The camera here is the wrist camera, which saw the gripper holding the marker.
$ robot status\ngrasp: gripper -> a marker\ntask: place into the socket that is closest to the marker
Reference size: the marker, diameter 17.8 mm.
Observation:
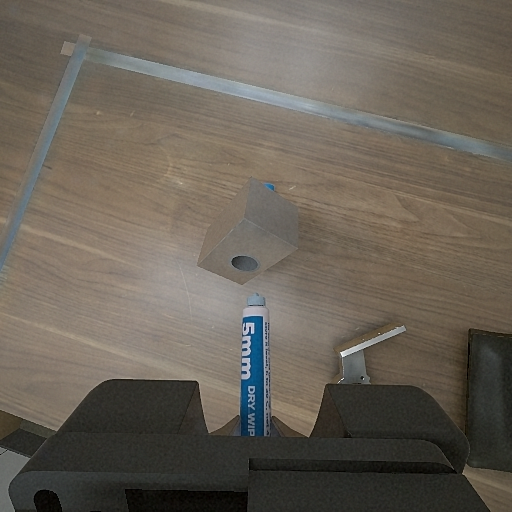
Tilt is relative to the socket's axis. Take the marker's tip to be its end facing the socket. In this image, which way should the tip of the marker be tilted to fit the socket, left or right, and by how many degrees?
Right, 7 degrees
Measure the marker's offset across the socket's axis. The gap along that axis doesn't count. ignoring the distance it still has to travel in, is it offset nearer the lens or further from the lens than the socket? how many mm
nearer the lens, 13 mm
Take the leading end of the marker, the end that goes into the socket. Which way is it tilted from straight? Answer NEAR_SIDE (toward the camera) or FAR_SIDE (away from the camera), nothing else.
NEAR_SIDE
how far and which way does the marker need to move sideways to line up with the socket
12 mm left
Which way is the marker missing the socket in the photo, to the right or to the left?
It's missing it to the right.
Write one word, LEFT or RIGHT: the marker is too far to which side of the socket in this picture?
RIGHT
